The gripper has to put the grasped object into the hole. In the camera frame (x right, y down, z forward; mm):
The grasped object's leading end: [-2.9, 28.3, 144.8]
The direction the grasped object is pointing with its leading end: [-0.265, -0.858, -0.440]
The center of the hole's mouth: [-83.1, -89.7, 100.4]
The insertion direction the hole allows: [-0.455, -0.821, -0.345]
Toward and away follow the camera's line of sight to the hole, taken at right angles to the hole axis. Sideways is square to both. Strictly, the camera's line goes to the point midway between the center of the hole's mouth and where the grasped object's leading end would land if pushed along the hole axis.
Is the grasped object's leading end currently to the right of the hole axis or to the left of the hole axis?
Right
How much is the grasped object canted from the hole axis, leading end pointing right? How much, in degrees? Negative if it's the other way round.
9
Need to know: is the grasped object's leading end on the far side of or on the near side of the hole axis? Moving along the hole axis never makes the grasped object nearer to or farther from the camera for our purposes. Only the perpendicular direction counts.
Near side
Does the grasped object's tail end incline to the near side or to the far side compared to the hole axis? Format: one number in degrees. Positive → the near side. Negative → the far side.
-8
